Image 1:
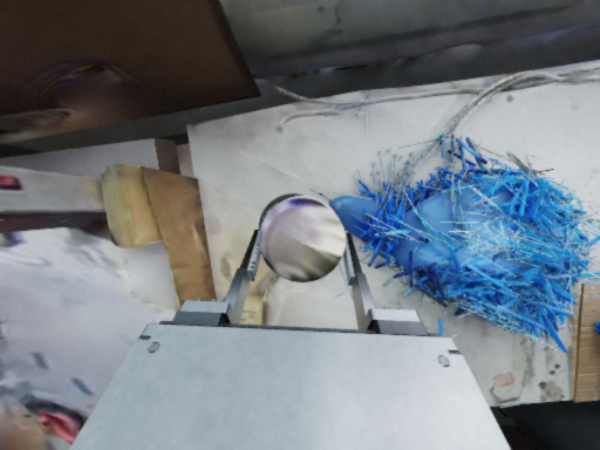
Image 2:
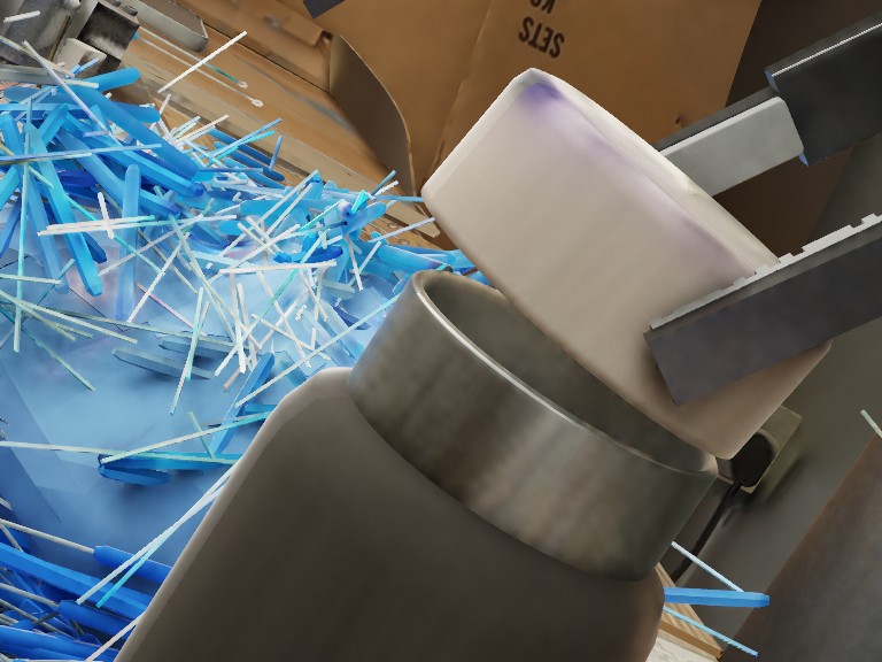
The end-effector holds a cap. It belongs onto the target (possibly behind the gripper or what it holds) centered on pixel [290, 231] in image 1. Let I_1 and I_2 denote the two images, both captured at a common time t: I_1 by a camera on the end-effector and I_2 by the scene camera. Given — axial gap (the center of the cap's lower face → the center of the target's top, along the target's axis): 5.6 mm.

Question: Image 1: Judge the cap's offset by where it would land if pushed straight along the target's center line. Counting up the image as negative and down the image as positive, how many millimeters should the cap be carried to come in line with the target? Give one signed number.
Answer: -1.2 mm
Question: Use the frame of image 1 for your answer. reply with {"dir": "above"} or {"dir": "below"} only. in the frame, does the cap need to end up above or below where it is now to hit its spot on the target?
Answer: {"dir": "above"}
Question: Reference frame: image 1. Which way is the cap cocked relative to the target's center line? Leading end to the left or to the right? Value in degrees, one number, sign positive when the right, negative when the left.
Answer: 1
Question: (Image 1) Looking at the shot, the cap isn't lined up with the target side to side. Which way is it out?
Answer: Right
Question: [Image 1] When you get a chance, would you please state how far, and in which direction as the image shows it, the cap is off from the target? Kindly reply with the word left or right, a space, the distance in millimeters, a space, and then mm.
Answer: right 11.0 mm
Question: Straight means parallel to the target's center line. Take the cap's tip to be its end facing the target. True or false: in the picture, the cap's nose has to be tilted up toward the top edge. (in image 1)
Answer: False
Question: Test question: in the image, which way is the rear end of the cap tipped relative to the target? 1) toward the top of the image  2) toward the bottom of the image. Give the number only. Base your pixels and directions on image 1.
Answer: 2
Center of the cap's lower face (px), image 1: [302, 233]
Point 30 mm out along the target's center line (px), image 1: [288, 236]
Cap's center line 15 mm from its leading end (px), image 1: [302, 238]
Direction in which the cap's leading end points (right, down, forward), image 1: [0.05, -0.22, 0.97]
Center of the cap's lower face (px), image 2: [578, 320]
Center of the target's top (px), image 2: [568, 368]
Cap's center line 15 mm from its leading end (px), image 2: [637, 252]
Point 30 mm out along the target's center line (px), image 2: [669, 215]
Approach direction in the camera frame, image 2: [-0.53, 0.82, 0.21]
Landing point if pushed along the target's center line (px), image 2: [560, 347]
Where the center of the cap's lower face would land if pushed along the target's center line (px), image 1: [302, 233]
